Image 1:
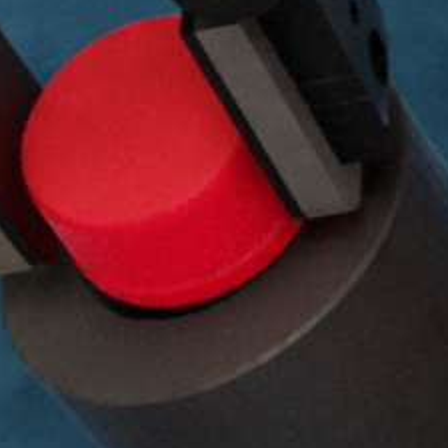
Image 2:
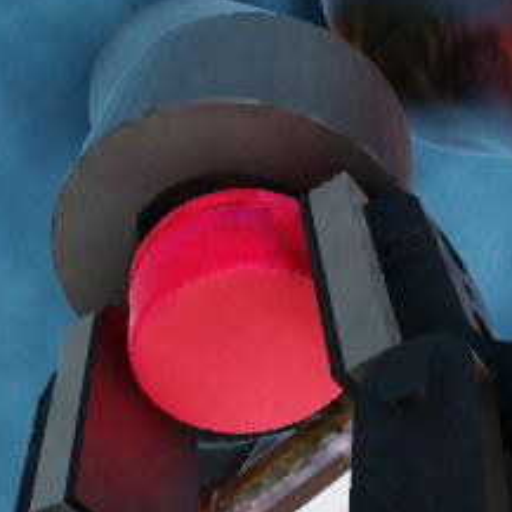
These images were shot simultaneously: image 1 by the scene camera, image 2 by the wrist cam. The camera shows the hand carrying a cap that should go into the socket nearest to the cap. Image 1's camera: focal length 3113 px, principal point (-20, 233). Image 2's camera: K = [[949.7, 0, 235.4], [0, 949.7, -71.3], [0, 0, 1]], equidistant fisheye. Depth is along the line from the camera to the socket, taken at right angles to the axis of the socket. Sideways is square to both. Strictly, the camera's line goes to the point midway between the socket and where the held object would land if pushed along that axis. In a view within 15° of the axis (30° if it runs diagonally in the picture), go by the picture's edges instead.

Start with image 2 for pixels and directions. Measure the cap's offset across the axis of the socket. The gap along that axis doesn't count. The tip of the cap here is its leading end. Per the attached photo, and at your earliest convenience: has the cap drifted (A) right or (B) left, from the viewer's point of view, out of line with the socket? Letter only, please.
A
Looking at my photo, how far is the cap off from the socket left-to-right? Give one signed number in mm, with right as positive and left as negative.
+1.5 mm
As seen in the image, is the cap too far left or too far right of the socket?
Too far right
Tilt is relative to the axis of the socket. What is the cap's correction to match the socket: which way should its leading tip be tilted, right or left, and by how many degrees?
Right, 9 degrees
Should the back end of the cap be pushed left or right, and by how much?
Left, 9°
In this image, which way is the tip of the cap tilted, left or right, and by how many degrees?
Left, 9 degrees
